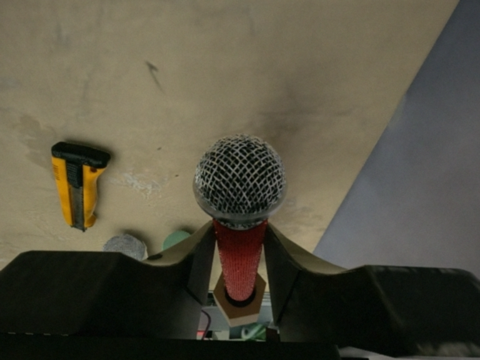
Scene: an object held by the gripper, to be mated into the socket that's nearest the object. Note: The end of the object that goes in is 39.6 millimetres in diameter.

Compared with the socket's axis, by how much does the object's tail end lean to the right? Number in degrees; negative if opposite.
0.2

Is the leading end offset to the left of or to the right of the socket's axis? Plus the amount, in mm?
0.4 mm left

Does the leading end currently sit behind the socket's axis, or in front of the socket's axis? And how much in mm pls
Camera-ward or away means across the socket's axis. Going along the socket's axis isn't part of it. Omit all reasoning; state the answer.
3.0 mm behind

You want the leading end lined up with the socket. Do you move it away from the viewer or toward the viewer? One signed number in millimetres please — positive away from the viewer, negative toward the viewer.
-3.0

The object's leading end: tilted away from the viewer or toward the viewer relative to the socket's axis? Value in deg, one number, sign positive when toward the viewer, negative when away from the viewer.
-2.8

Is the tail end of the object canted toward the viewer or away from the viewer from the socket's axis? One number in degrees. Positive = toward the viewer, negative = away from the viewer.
2.8

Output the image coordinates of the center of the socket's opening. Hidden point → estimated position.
(240, 287)

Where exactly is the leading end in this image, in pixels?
(239, 284)

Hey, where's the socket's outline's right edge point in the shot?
(256, 287)

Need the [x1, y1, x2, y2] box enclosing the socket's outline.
[223, 270, 256, 307]

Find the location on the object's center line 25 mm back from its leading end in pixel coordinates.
(239, 279)

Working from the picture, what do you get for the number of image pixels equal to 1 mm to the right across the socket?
0.7

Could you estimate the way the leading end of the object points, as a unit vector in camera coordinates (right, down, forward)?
[0.00, 0.70, 0.71]

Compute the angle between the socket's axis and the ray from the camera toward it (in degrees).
16.3

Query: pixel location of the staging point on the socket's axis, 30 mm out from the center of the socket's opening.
(240, 280)

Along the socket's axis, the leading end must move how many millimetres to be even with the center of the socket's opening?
Can't tell exactly from this far: roughly 0 to 20 mm. A closer look would settle it.

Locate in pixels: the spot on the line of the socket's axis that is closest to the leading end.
(240, 287)

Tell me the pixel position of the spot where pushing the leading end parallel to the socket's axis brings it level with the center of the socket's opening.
(239, 285)
